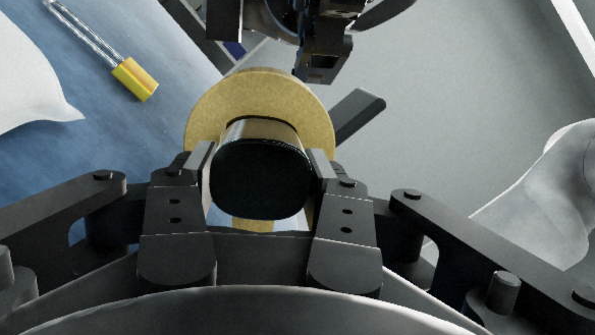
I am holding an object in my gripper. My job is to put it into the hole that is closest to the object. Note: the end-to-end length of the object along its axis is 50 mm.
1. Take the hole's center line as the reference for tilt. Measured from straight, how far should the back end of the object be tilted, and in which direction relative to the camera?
2.6°, away from the camera
